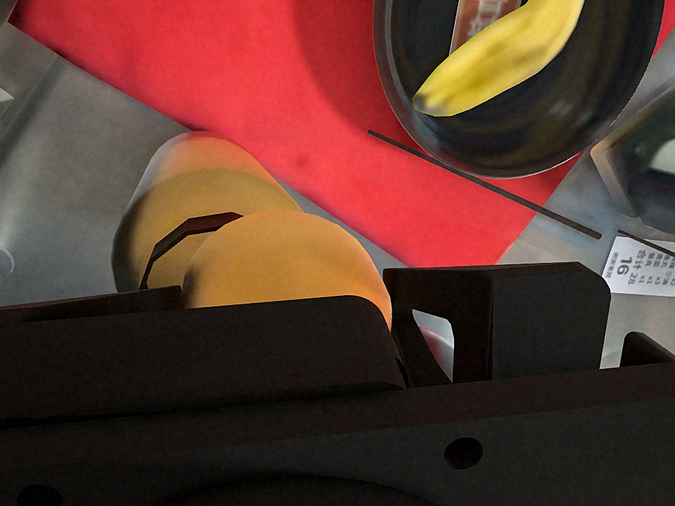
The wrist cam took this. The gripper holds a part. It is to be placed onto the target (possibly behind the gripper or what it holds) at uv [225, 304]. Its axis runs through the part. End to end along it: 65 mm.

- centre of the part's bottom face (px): (283, 299)
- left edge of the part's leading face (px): (183, 308)
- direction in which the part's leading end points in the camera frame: [-0.13, -0.47, 0.87]
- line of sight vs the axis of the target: 26 degrees
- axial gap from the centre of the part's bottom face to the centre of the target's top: 10.5 mm
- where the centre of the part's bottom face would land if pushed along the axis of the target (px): (280, 286)

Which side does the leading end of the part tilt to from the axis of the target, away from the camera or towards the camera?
towards

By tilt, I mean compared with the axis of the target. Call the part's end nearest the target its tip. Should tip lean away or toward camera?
away

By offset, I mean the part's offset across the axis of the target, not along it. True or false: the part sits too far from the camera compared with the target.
False

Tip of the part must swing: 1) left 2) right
1

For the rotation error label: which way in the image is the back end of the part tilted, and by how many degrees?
Left, 5°

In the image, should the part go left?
Yes
